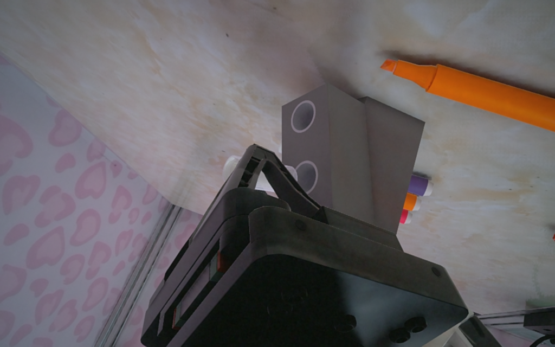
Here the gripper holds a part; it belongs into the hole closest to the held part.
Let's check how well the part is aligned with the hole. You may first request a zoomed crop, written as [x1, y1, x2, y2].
[210, 100, 340, 230]
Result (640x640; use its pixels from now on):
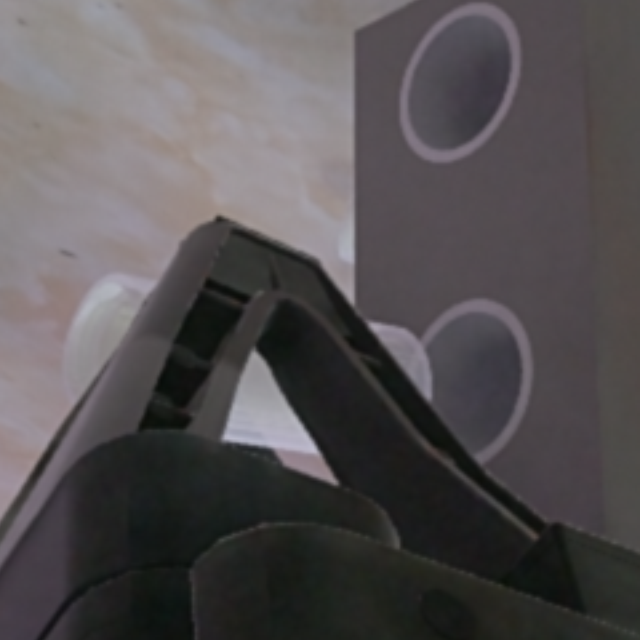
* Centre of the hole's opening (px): (465, 384)
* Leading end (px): (386, 394)
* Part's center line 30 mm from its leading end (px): (157, 357)
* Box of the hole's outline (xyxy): [412, 311, 522, 457]
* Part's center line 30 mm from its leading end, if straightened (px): (170, 335)
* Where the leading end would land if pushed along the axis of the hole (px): (471, 418)

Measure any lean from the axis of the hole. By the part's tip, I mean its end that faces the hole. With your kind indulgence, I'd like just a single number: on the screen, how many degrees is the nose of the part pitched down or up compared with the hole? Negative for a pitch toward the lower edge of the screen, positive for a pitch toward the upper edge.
+5°

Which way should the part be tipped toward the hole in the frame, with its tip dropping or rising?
dropping

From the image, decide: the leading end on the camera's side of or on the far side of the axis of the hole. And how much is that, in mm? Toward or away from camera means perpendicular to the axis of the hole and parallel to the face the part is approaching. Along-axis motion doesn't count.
Camera's side, 2.4 mm

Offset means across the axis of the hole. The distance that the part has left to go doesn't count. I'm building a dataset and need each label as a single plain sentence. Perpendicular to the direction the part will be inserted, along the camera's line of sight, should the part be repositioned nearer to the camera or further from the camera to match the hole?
It should be repositioned further from the camera.

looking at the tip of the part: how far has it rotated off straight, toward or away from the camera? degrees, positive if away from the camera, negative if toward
-2°

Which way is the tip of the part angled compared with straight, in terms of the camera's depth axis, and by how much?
Toward the camera, 2°
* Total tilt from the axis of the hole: 5°
